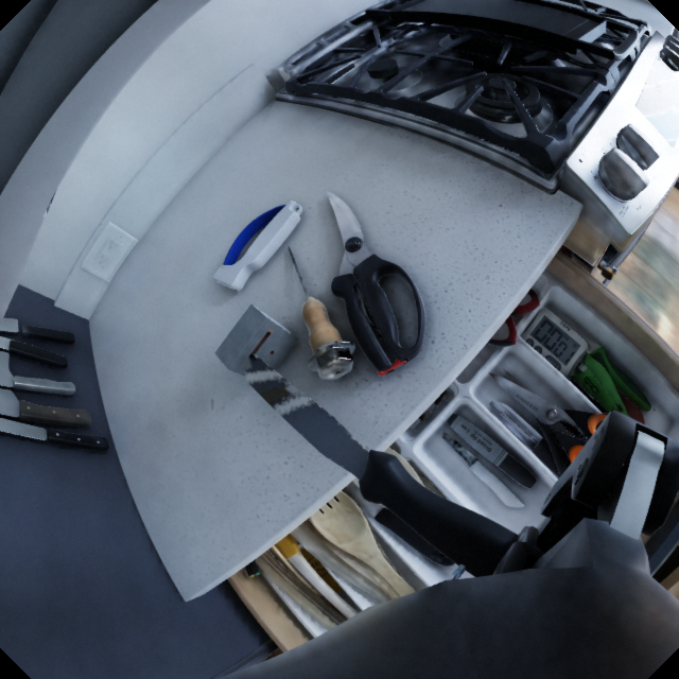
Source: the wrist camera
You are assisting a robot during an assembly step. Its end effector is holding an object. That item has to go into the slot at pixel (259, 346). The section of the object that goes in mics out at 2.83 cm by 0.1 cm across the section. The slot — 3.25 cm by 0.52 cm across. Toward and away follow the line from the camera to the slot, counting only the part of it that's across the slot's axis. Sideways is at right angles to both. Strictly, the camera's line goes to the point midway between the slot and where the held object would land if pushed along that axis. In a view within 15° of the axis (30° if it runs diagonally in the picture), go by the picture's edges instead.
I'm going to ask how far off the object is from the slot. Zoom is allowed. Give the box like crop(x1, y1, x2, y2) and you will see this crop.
crop(190, 310, 350, 470)
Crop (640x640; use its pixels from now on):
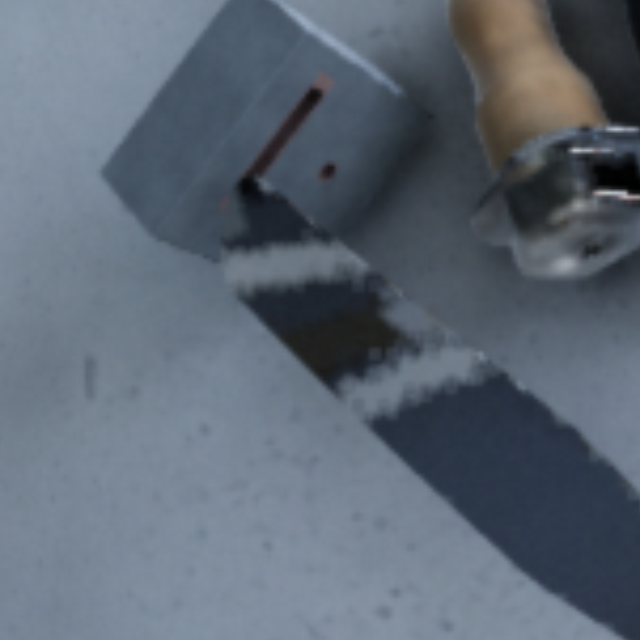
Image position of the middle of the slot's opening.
(276, 144)
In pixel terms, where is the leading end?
(225, 217)
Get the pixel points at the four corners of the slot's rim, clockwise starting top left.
(312, 85), (325, 93), (241, 202), (228, 196)
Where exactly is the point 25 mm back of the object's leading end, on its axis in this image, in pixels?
(279, 267)
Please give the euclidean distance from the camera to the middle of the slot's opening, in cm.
29.4 cm
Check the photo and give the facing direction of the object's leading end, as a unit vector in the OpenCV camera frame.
[-0.67, -0.36, 0.65]
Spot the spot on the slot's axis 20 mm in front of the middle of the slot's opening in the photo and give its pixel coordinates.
(326, 193)
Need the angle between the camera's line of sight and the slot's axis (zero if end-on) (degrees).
51
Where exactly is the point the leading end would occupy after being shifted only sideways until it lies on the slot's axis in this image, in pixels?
(294, 162)
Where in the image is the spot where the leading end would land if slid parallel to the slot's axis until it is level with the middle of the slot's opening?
(207, 198)
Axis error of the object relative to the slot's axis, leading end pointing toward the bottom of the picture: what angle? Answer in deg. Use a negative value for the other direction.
3
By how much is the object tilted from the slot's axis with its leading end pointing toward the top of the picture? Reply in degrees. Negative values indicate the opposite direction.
-3
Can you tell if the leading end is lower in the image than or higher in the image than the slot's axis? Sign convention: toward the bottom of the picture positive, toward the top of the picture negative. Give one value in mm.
20
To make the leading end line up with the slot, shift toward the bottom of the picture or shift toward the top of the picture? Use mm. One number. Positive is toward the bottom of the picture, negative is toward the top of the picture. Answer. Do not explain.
-20
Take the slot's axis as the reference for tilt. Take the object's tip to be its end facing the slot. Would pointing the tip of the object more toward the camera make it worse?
No
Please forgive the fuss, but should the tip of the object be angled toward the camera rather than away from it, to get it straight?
Yes
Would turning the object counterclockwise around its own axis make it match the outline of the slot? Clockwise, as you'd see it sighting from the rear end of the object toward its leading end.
No
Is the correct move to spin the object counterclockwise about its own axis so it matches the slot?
No
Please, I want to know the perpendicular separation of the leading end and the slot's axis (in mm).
20
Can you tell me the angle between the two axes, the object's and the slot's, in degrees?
14
